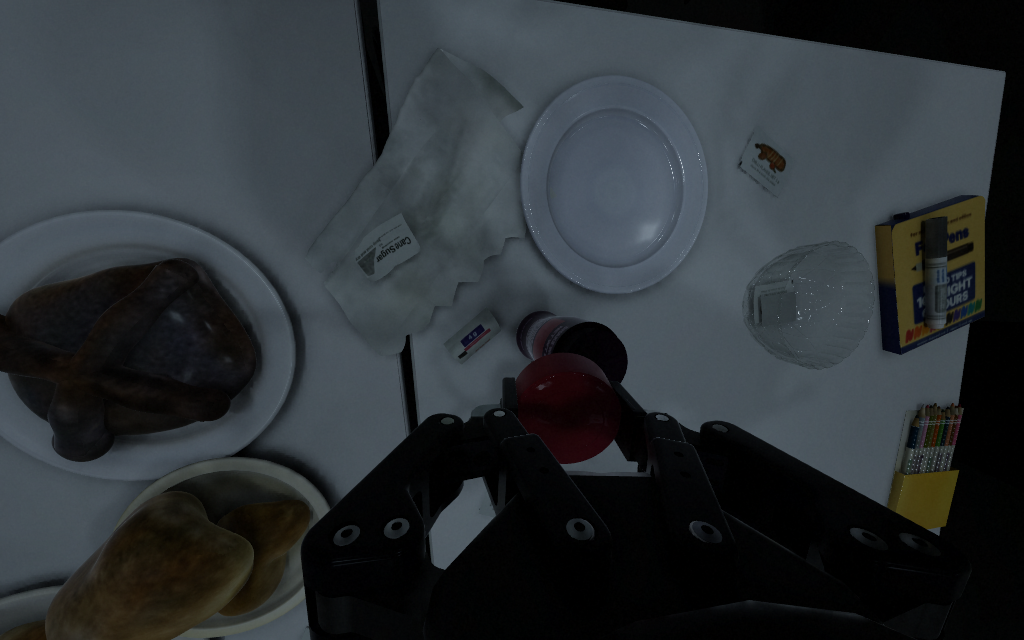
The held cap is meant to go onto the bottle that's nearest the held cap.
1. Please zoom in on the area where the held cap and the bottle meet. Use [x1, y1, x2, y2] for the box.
[390, 210, 720, 540]
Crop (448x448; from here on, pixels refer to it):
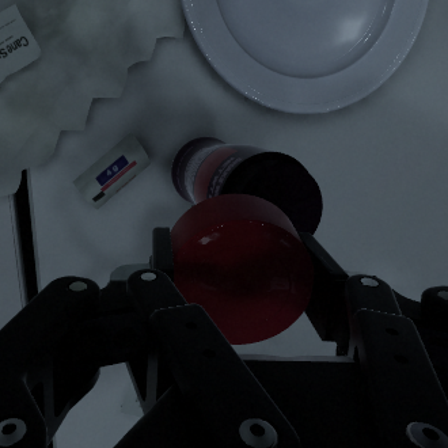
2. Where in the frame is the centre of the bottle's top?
(280, 210)
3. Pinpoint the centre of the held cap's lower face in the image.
(231, 253)
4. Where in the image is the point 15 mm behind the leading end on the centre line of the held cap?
(238, 277)
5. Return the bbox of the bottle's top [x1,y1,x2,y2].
[236, 163, 322, 256]
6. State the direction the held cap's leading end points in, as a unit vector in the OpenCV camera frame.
[0.00, -0.32, 0.95]
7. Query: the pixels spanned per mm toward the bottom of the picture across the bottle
2.2
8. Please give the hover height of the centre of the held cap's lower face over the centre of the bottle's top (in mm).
24
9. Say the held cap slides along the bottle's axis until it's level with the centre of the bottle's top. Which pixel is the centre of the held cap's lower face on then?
(210, 233)
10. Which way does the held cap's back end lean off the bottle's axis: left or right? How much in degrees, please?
13.0 deg left
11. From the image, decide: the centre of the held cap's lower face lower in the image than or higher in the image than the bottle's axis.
lower
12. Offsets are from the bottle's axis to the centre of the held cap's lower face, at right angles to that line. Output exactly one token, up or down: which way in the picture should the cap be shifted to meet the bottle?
up
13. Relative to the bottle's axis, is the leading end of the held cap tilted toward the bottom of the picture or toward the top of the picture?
up
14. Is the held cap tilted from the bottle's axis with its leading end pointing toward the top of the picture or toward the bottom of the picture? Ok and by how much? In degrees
12.1 deg up
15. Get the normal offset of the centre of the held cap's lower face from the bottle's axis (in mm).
34
